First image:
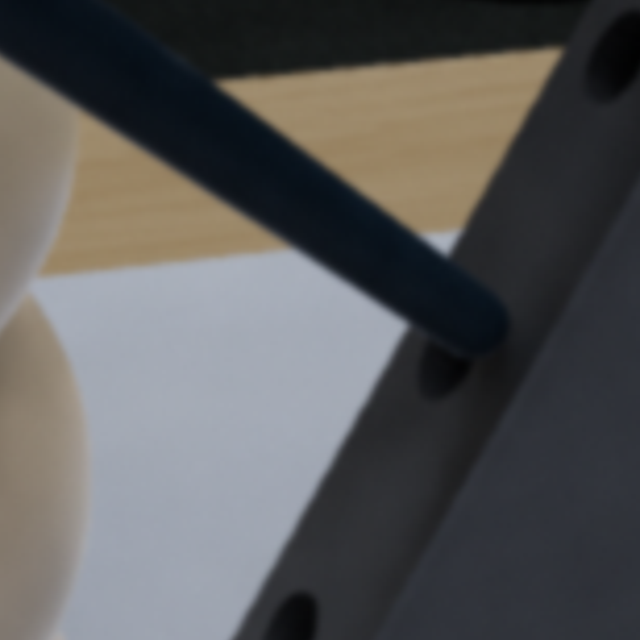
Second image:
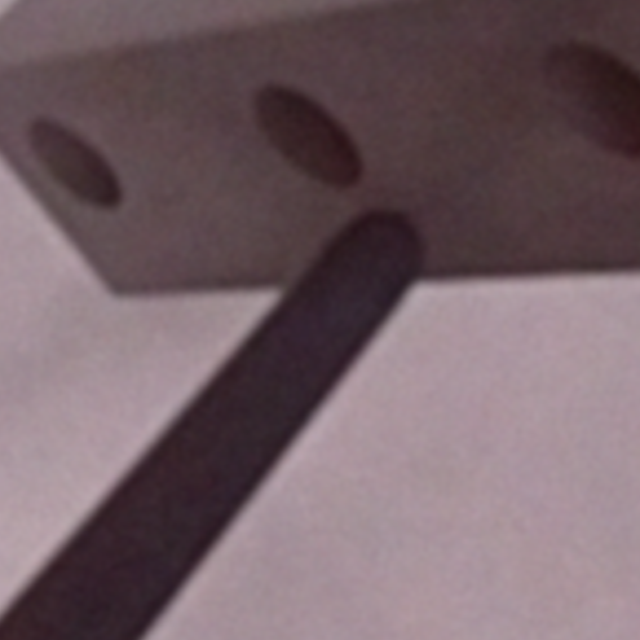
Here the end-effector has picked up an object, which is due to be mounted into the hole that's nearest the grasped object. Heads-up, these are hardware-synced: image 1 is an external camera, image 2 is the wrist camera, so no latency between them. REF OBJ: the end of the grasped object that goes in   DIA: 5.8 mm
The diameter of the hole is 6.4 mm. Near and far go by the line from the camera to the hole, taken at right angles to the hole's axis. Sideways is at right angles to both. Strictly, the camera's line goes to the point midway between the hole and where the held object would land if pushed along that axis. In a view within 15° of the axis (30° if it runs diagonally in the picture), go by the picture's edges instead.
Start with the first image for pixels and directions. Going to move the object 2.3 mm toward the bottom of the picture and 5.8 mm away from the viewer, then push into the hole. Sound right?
Not yet. Swing the object's rear end 7° toward the bottom of the picture, pivoting on its leading end. Then make that move, and push it straight in.
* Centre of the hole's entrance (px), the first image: (448, 355)
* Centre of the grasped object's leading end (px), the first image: (498, 339)
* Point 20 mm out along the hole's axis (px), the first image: (194, 228)
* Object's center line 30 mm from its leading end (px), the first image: (124, 79)
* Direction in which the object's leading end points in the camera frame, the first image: [0.74, 0.41, 0.53]
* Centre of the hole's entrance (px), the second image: (307, 136)
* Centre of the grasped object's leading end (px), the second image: (401, 228)
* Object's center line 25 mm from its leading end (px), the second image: (94, 601)
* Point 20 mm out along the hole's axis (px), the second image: (39, 431)
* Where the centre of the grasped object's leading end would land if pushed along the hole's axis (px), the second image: (409, 219)
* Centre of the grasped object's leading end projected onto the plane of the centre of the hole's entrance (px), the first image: (505, 343)
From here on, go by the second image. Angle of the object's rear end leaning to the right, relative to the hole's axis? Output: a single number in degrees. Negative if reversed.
1
